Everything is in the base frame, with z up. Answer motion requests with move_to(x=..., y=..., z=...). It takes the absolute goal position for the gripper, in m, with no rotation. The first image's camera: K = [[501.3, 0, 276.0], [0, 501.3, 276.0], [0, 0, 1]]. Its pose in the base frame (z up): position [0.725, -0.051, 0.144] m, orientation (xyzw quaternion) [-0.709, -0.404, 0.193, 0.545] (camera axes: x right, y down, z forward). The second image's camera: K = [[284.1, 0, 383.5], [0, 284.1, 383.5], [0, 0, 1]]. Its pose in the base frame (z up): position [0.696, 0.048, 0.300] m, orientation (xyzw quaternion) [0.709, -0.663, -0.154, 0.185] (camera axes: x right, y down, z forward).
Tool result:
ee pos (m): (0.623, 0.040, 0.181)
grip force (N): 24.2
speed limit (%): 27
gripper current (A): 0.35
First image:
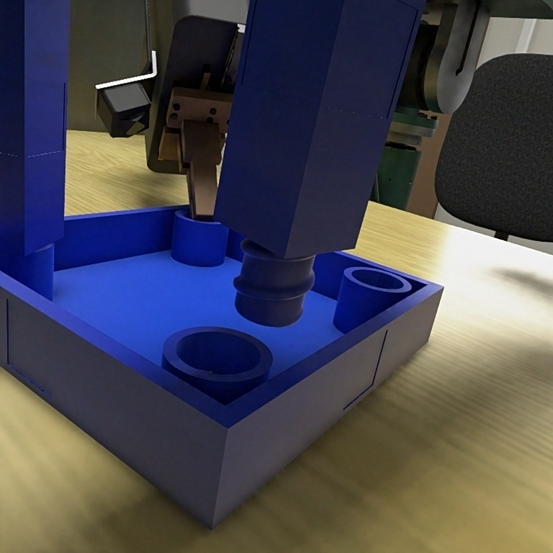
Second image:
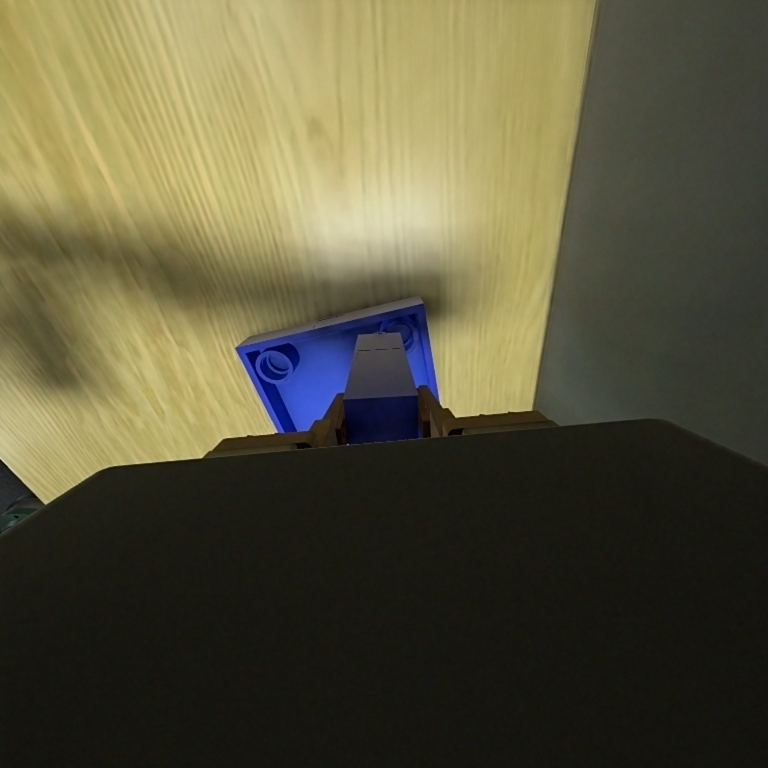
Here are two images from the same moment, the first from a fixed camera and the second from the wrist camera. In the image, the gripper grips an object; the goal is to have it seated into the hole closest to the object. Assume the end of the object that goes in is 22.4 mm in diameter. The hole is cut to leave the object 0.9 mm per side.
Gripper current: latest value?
0.35 A

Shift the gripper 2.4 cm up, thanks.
move_to(x=0.623, y=0.040, z=0.205)

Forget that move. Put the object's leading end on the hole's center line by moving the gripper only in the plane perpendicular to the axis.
move_to(x=0.624, y=0.023, z=0.181)
